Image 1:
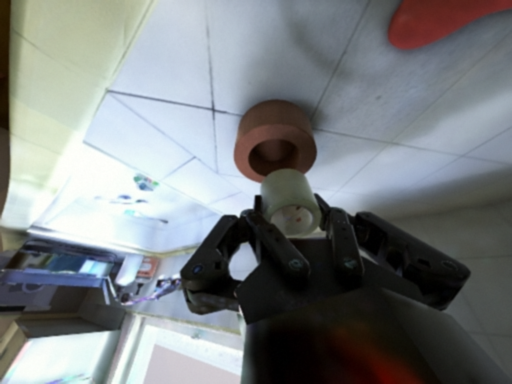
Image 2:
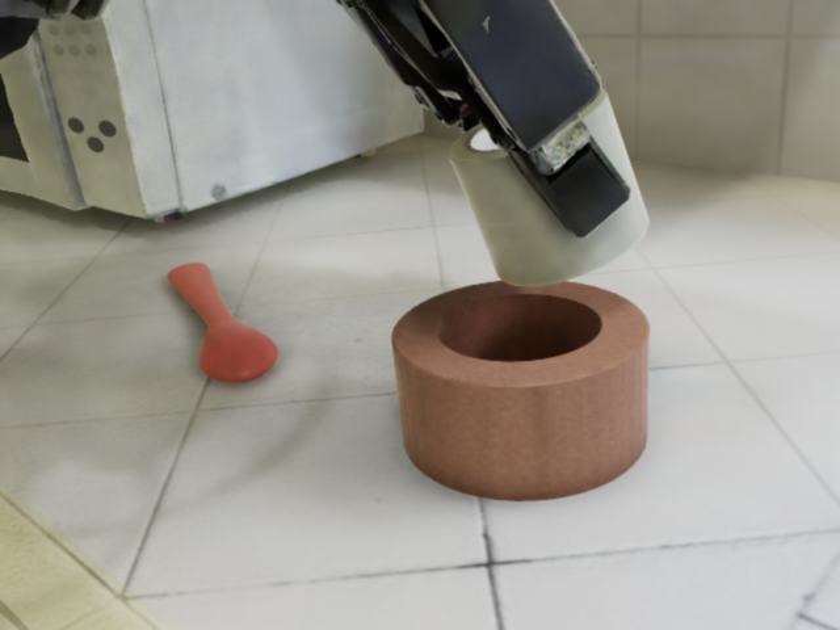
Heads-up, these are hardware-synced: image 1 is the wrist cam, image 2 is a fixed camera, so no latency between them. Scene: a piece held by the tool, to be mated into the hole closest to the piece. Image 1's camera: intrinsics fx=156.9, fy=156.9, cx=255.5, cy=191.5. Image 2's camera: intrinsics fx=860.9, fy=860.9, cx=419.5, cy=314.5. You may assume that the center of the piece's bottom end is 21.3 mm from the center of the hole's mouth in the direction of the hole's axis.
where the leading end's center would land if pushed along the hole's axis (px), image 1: [283, 175]
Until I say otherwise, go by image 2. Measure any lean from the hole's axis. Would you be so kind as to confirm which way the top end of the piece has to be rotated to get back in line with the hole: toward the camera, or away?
Away
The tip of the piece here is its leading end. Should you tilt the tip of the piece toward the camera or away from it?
toward
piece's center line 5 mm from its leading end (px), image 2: [566, 233]
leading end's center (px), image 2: [570, 245]
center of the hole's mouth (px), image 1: [274, 160]
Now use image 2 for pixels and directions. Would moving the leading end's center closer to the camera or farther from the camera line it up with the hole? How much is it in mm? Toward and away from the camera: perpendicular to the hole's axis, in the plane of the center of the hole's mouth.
closer, 21 mm
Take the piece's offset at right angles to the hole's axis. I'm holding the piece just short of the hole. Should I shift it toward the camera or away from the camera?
I should shift it toward the camera.
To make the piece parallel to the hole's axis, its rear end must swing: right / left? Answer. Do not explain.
right
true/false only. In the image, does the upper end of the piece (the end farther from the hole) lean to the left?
true
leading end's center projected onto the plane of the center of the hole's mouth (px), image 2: [572, 300]
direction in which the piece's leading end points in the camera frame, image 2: [0.39, 0.83, 0.39]
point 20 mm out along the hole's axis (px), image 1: [274, 174]
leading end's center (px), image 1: [284, 190]
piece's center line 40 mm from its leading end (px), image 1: [289, 215]
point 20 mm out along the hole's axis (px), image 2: [515, 271]
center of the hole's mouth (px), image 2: [518, 324]
